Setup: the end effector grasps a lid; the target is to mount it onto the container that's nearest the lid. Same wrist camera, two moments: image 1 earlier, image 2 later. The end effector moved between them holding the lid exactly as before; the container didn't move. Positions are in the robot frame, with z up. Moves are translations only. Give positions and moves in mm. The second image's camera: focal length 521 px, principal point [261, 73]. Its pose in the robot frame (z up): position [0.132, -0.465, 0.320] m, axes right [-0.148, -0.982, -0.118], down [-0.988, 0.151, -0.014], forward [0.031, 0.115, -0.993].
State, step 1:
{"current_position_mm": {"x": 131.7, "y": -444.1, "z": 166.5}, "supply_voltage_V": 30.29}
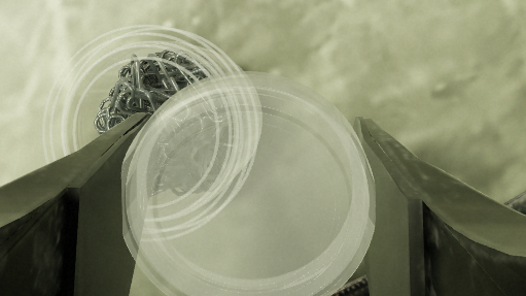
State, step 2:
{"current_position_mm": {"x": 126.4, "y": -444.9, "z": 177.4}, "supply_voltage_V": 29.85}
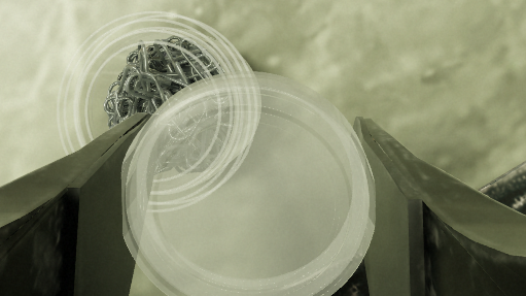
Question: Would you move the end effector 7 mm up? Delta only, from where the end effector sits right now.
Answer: {"x": 0.0, "y": 0.0, "z": 7.0}
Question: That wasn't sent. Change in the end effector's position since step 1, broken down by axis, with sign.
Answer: {"x": -5.3, "y": -0.8, "z": 10.9}
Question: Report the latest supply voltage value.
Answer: 29.85 V
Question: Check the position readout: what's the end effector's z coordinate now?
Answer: 177.4
